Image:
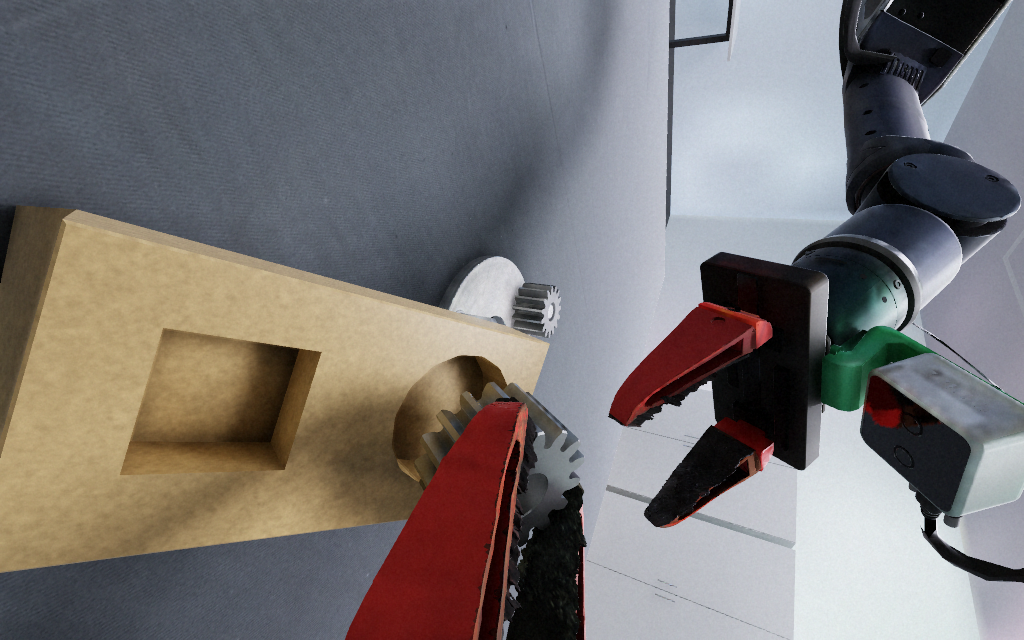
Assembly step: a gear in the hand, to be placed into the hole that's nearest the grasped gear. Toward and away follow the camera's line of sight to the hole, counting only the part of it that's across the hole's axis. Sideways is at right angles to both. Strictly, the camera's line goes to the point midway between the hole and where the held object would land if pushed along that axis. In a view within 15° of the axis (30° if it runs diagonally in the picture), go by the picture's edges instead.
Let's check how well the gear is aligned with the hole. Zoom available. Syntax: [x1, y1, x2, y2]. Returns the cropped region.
[360, 320, 630, 590]
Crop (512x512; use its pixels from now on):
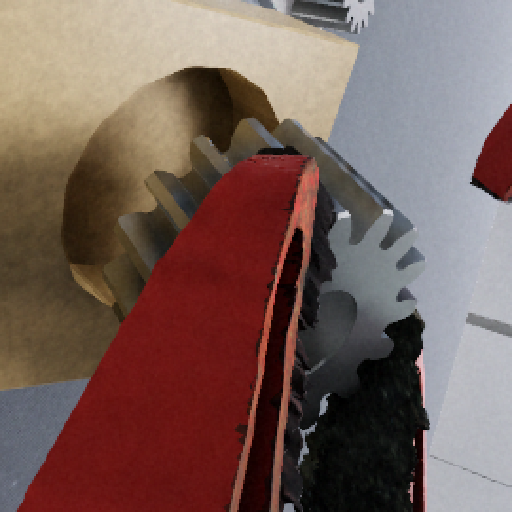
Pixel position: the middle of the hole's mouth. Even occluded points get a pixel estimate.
(182, 189)
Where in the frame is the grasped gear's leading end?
(225, 227)
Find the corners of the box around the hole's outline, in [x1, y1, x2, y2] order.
[61, 67, 281, 309]
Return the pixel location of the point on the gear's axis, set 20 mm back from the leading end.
(293, 312)
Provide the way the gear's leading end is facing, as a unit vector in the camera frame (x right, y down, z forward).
[-0.54, -0.42, 0.73]
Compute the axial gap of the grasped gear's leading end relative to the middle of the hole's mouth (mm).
9.3 mm
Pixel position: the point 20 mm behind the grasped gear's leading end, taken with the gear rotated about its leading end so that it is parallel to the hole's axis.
(306, 289)
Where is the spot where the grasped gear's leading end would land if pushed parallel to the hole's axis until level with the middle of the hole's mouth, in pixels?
(194, 203)
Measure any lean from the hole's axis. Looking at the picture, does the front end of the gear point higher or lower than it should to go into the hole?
higher
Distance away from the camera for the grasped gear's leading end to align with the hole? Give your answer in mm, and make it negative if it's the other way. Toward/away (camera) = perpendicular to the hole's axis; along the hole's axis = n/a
-4.2
